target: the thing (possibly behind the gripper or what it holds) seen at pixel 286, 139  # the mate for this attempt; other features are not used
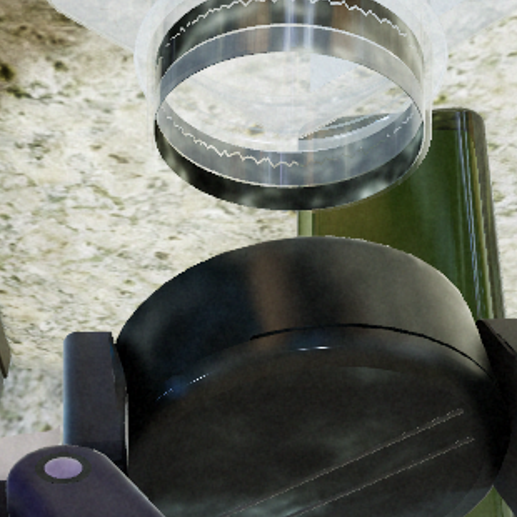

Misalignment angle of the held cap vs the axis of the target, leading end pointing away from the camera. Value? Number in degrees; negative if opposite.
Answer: +14
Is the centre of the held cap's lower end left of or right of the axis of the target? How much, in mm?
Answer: Right, 1 mm
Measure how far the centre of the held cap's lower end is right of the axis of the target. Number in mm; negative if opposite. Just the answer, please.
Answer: +1
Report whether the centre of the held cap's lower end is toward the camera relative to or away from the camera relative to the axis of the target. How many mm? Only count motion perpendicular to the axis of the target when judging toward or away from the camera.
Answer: 0 mm
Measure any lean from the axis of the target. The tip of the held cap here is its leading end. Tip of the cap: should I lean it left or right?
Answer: Right.
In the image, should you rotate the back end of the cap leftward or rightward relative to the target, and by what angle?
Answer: Leftward, 10°
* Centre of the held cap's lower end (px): (289, 363)
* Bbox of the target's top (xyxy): [144, 45, 432, 214]
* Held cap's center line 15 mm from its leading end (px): (307, 448)
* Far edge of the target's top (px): (285, 215)
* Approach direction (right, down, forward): [0.11, -0.81, 0.57]
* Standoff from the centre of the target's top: 42 mm
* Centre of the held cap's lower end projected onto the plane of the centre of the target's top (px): (292, 138)
